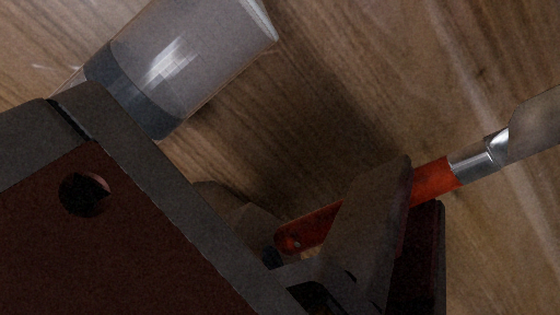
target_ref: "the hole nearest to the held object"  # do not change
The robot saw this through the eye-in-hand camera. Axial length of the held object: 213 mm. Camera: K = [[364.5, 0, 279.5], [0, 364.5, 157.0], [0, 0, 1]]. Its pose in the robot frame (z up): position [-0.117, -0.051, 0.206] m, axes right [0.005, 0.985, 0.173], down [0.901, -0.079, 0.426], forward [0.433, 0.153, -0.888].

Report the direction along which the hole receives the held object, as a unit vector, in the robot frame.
[0.58, -0.74, -0.35]
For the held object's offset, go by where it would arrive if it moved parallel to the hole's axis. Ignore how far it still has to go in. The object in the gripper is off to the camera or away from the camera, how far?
Away from the camera, 1.9 mm.
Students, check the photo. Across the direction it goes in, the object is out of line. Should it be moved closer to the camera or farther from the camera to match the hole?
Closer
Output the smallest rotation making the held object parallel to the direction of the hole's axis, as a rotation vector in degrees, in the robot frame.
[-6, -2, -6]
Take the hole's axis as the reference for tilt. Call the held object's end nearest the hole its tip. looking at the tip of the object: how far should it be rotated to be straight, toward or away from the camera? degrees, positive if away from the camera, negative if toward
-8°
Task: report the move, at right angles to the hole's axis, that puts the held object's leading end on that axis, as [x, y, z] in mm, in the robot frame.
[3.8, 0.4, 5.5]
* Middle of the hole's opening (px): (273,261)
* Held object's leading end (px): (279,244)
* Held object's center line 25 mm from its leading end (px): (319,226)
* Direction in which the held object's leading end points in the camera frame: [-0.70, 0.43, 0.57]
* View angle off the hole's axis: 56°
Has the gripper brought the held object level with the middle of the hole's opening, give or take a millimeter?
No
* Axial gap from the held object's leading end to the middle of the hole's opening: 5.2 mm
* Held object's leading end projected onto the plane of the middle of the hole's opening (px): (270,247)
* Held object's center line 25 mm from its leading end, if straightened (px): (323,225)
